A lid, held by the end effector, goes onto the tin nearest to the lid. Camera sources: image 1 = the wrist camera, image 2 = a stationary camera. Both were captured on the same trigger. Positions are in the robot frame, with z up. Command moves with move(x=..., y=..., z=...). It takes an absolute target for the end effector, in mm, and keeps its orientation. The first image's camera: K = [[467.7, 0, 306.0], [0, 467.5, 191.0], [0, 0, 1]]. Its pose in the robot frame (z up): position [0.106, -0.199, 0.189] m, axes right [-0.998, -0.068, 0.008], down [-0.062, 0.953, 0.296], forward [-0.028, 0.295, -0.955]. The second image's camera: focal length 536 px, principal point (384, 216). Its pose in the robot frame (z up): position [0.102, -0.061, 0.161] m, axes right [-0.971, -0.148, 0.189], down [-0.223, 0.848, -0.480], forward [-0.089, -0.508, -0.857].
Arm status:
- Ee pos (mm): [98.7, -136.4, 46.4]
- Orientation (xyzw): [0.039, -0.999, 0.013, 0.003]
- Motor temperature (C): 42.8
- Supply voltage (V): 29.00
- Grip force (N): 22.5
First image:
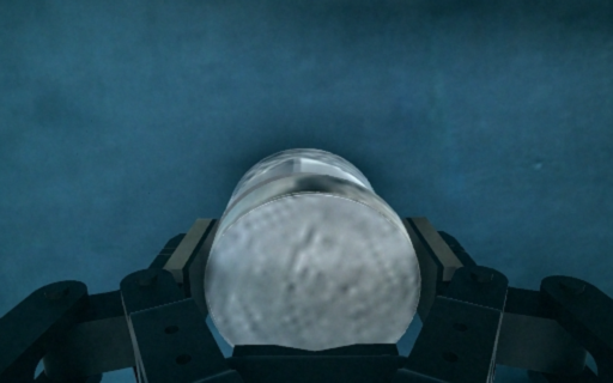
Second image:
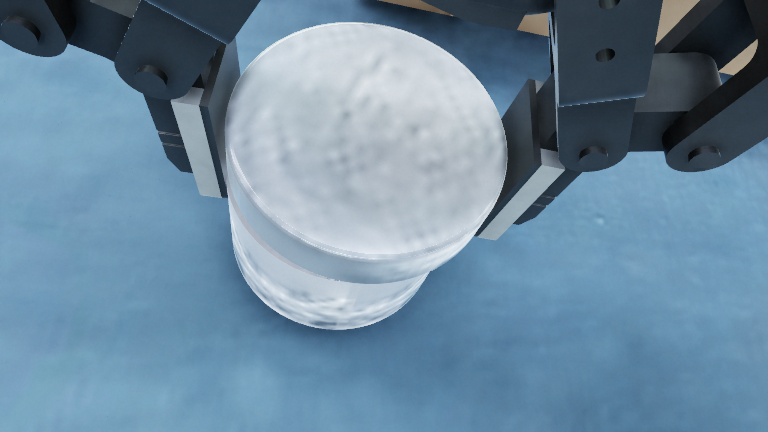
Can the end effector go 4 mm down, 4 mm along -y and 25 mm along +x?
move(x=123.7, y=-140.4, z=42.4)
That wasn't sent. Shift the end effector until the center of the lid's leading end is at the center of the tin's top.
move(x=101.0, y=-136.4, z=40.6)
